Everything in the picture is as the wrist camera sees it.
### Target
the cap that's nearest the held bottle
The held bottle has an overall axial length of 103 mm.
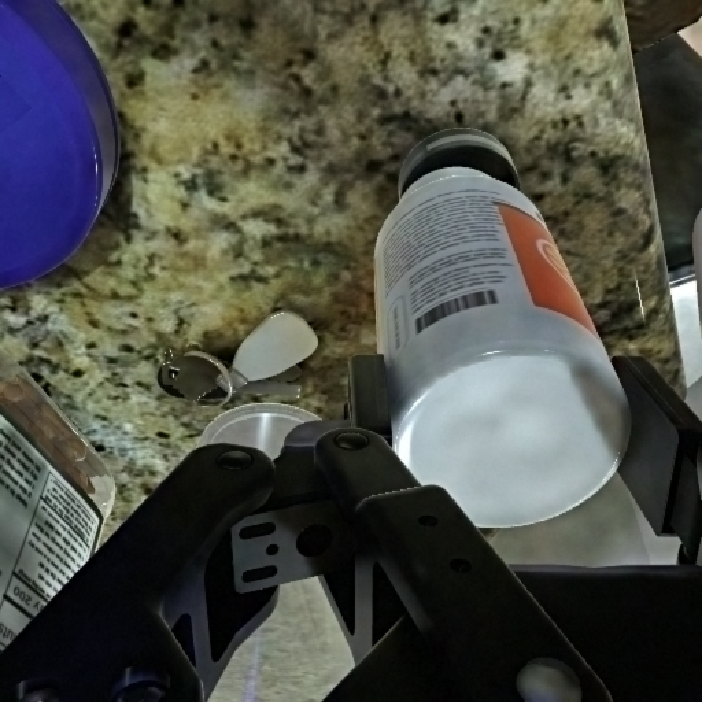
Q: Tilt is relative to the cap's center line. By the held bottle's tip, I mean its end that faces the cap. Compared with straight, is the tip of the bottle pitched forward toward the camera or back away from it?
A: The tip is pitched back away from the camera.

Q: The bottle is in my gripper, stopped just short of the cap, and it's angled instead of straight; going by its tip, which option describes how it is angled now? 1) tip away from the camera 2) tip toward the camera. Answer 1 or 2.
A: 1

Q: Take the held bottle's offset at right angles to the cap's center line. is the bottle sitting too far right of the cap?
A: no

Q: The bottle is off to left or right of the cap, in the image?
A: Left

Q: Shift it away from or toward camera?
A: Away

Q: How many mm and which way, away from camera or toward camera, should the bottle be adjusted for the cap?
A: 3.1 mm away from the camera.
